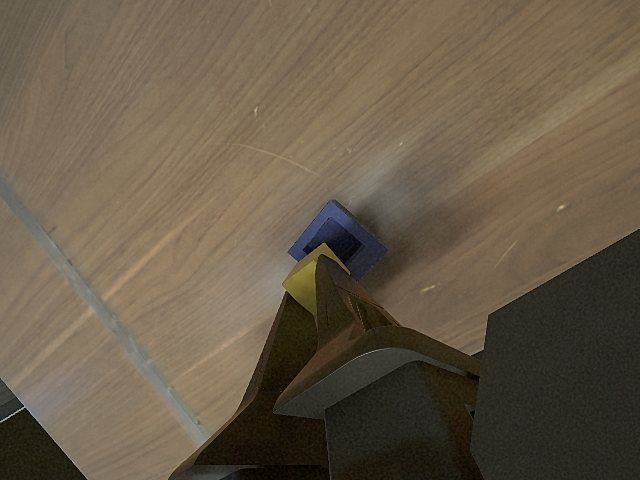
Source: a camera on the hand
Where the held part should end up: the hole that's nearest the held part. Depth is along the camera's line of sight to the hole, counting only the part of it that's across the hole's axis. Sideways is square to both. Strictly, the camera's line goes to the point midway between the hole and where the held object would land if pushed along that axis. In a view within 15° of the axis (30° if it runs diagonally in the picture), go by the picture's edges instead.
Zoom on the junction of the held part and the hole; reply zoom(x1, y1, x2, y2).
zoom(260, 160, 430, 330)
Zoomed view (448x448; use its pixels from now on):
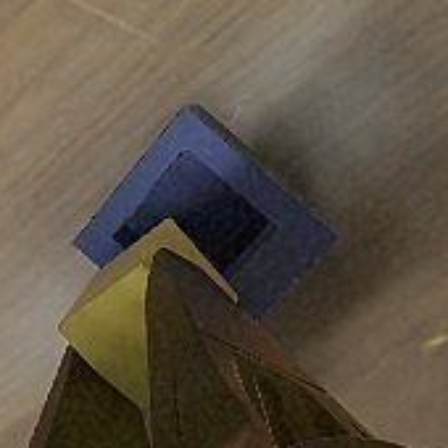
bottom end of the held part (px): (165, 284)
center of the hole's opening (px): (192, 232)
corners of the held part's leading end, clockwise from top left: (94, 273), (169, 215), (239, 296), (161, 346)
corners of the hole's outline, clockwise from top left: (185, 147), (278, 227), (198, 312), (110, 236)
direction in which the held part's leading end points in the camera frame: [0.23, -0.35, 0.91]
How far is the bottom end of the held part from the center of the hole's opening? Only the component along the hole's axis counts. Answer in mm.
Unclear when looking along the axis: about 0 to 5 mm. A side view would settle it.
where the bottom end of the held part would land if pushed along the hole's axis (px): (167, 280)
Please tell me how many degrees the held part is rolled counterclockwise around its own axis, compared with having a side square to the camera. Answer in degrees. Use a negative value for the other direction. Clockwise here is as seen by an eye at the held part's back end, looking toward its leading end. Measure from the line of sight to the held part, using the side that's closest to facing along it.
-27
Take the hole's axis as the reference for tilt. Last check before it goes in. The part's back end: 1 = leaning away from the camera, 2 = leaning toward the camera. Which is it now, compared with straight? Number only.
1
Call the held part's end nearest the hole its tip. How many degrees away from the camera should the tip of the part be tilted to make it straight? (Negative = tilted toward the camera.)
10°
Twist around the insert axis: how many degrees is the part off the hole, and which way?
10°, clockwise
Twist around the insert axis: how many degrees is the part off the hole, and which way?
10°, clockwise
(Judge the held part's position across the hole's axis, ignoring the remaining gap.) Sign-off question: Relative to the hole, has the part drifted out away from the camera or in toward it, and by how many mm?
Out away from the camera, 13 mm
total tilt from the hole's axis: 10°
